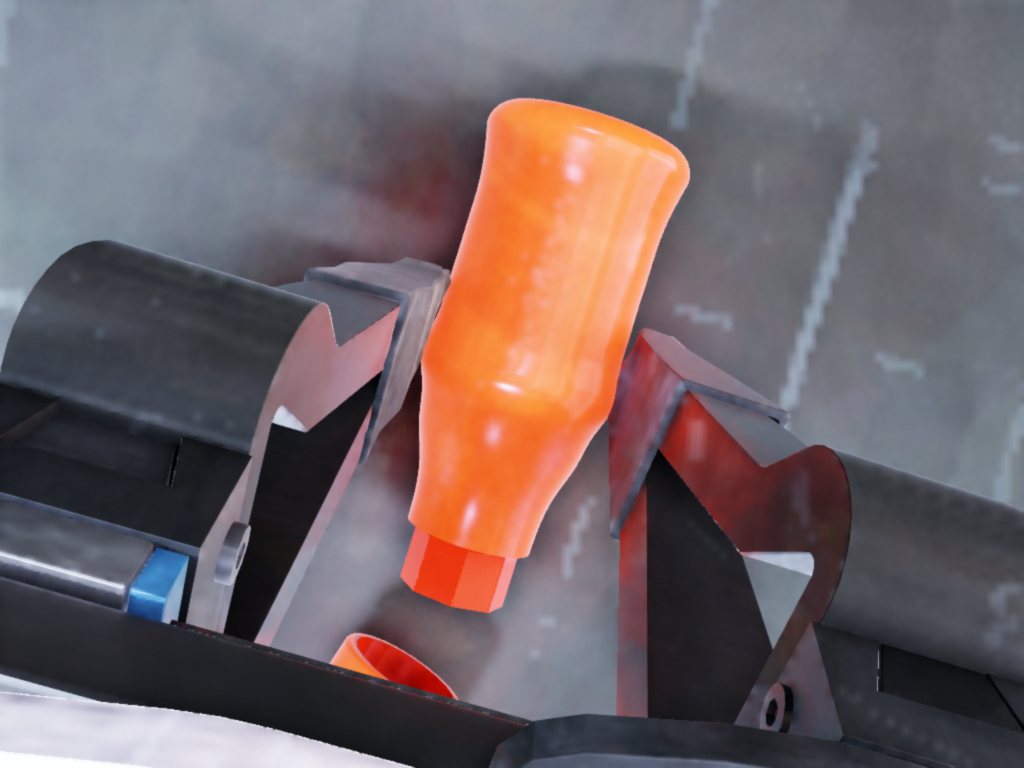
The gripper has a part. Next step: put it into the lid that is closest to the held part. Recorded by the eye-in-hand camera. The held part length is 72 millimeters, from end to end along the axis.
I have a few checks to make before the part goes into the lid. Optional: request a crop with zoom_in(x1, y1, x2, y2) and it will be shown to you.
zoom_in(250, 198, 820, 768)
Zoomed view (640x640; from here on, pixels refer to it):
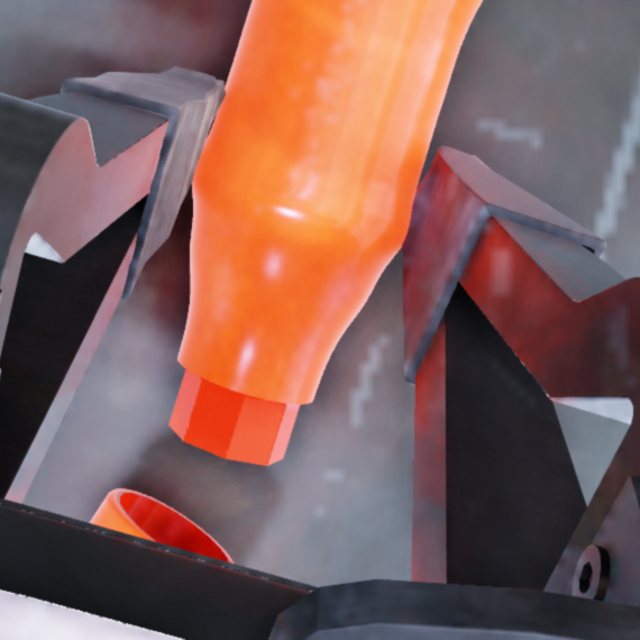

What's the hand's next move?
Swing the part's tail end 16° right and 6° away from the camera, pivoting on its leading end. Move the part 0.8 mm right and 1.3 mm towards the camera. Then slide it straight in.

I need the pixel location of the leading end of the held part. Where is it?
x=225, y=442

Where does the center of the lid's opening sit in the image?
x=175, y=531

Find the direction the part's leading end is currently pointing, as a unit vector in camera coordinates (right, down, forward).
[-0.30, 0.95, 0.07]

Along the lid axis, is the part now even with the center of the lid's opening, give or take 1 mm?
No

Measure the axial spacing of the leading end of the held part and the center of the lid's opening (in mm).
13.3 mm

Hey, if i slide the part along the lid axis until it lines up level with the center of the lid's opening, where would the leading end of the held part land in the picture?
x=171, y=525
